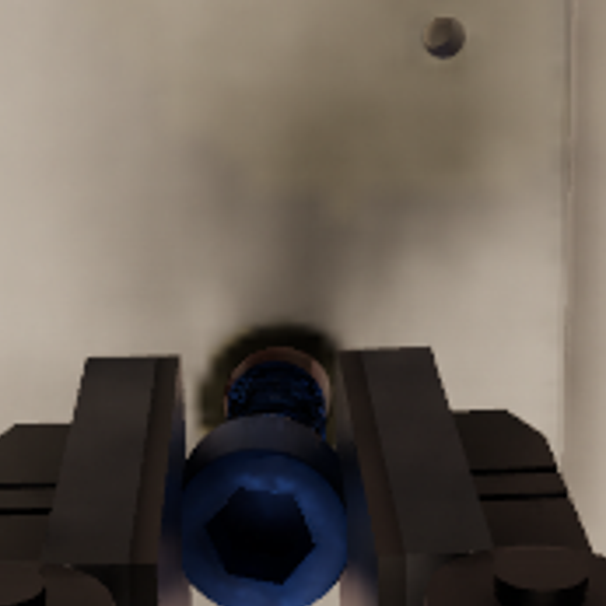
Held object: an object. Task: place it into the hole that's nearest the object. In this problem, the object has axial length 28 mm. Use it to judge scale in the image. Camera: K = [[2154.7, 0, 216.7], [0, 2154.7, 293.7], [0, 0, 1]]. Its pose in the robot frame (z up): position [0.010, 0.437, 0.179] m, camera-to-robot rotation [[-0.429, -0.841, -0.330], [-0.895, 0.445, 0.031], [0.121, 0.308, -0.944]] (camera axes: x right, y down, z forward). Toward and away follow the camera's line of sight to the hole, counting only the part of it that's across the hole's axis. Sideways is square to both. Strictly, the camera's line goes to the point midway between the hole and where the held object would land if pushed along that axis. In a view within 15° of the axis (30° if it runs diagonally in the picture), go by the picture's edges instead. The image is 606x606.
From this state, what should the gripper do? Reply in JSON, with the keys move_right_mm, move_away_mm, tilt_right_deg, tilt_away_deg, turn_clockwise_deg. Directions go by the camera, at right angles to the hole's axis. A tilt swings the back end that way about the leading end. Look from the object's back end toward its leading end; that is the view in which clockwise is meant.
{"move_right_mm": 0.3, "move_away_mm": 0.2, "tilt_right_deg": 9, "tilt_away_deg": 6, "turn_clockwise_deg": 0}

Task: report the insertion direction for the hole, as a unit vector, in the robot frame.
[0.00, 0.00, -1.00]

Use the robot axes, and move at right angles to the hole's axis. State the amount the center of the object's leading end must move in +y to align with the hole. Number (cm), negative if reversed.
0.0

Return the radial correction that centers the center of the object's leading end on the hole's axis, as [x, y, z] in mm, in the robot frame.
[-0.2, -0.3, 0.0]
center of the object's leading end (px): [276, 404]
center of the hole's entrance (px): [278, 401]
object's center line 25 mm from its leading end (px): [263, 518]
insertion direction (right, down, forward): [-0.12, -0.31, 0.94]
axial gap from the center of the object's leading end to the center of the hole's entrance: 0.1 cm
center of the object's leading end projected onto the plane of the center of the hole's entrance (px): [274, 400]
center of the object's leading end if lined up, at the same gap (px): [280, 405]
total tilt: 11°
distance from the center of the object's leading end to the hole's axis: 0.0 cm
